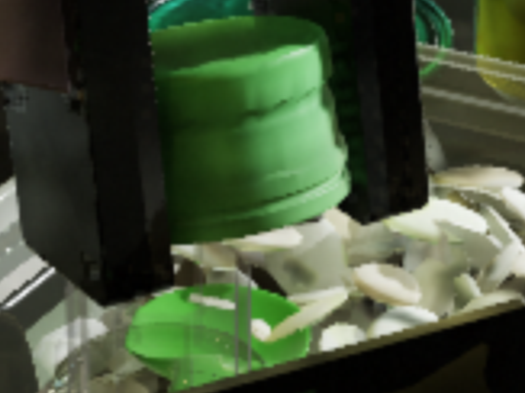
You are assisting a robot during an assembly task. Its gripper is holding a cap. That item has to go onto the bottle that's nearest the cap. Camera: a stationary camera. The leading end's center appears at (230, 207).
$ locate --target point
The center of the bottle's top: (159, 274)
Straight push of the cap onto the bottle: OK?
Not yet. Tilt the cap's top 9° right and 13° to the near side, pivoting on its leading end. Move the cap 7.5 mm left and 2.7 mm to the far side. Then slide it straight on.
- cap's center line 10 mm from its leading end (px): (215, 114)
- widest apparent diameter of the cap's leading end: 244 px
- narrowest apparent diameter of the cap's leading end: 64 px
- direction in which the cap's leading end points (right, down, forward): [0.14, 0.96, 0.22]
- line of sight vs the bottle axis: 60°
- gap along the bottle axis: 9.4 mm
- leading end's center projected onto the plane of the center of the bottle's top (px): (231, 286)
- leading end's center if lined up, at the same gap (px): (157, 196)
